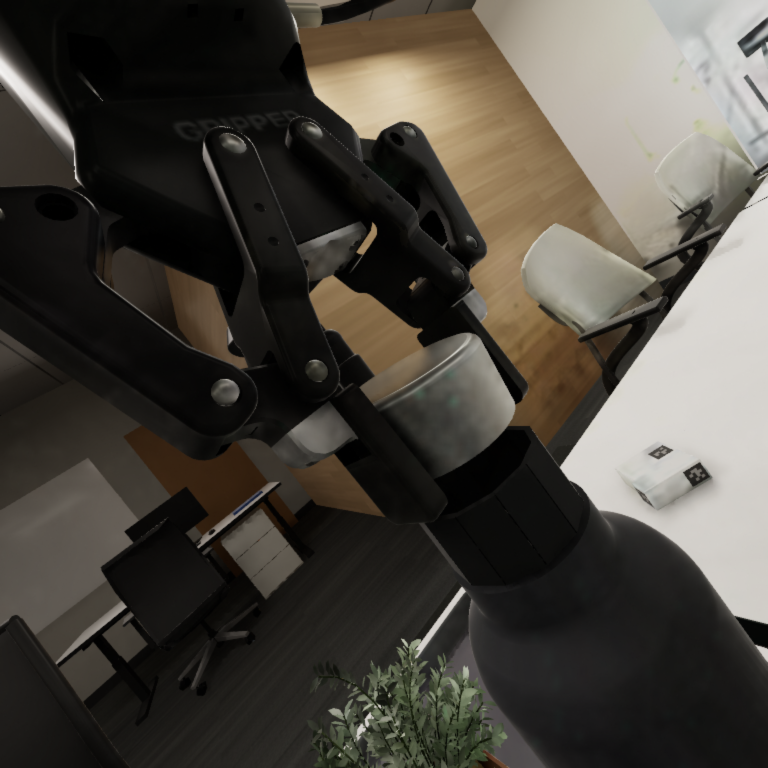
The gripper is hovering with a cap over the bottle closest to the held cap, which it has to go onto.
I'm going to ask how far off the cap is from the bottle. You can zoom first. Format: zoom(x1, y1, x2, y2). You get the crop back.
zoom(310, 330, 580, 600)
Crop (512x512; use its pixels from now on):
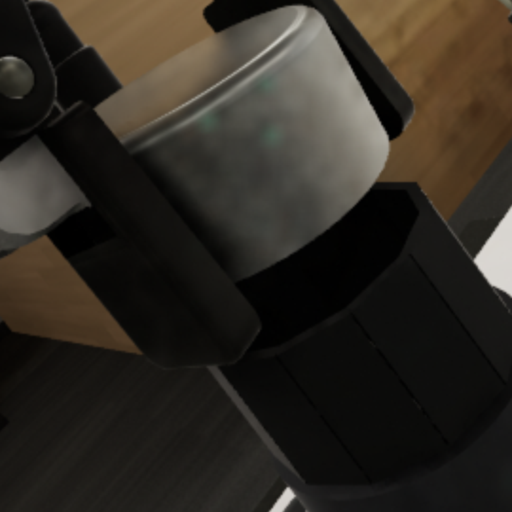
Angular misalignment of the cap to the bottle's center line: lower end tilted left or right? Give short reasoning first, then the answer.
Lower end at (245, 202)
20 mm back along its center line: (185, 100)
If it were straight, that would be at (173, 105)
The difference has a component of 12.9 px right
At about 6.16 px/mm, that's 12.9 / 6.16 = 2.1 mm
Its top leans asin(2.1 / 20) = 6° that way, so its lower end points left
Answer: Left
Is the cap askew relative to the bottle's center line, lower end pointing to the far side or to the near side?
Far side
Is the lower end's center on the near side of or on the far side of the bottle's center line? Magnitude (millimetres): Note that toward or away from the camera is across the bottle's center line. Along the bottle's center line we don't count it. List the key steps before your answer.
Lower end at (245, 202), bottle at (304, 265)
Gap along the axis ≈ 12.3 mm
Pushed straight on, it lands at (288, 260)
Its miss has a component of 12.5 px to the far side
Scale that way ≈ 2.28 px/mm
Offset = 12.5 / 2.28 = 5.5 mm
Answer: Far side, 5.5 mm
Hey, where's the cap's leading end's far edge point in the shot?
(220, 164)
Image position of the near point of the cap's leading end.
(283, 260)
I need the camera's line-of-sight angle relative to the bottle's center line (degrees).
69 deg
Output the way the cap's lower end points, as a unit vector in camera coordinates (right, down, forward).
[0.51, 0.85, 0.16]
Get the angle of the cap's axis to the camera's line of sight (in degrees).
69 deg
